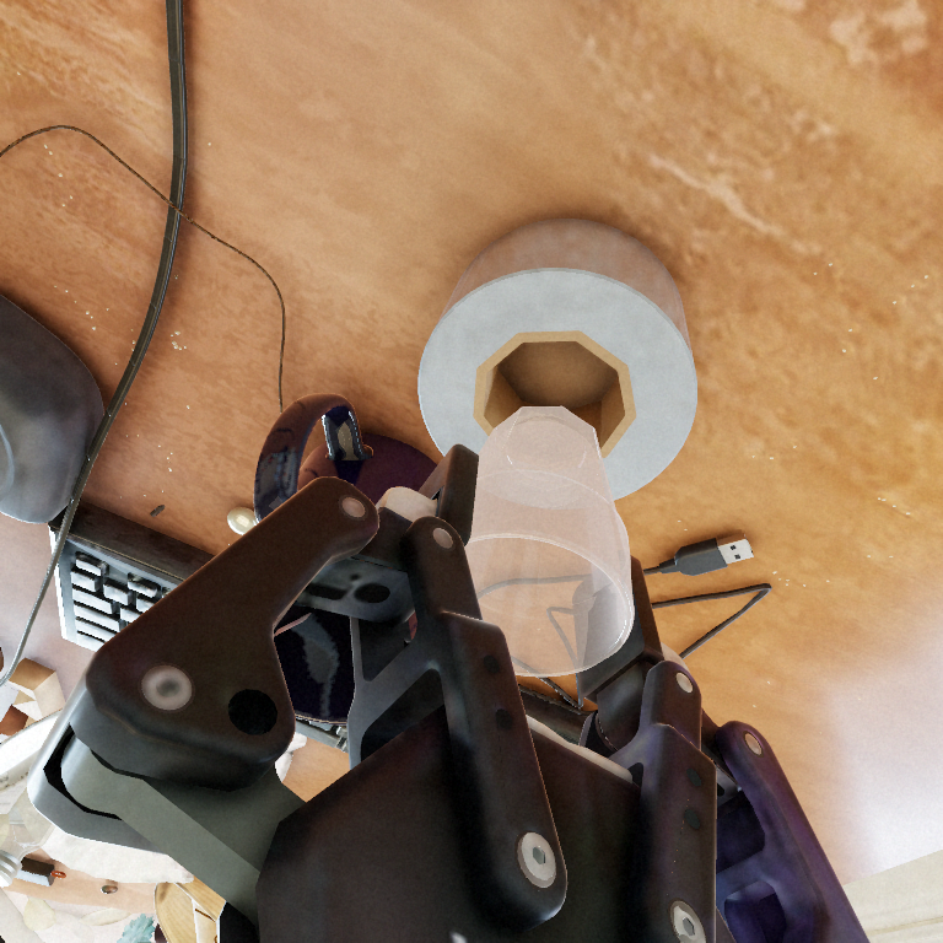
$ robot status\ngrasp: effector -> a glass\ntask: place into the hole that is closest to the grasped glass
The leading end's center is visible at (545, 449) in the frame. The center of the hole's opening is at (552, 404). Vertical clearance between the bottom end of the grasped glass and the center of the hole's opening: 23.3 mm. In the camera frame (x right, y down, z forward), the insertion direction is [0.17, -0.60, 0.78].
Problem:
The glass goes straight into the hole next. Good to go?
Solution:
No. Shift the glass 1.9 mm to the near side. Then slide it straight in.
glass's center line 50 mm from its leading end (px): (528, 569)
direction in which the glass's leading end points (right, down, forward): [0.17, -0.62, 0.77]
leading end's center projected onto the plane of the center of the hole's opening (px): (551, 409)
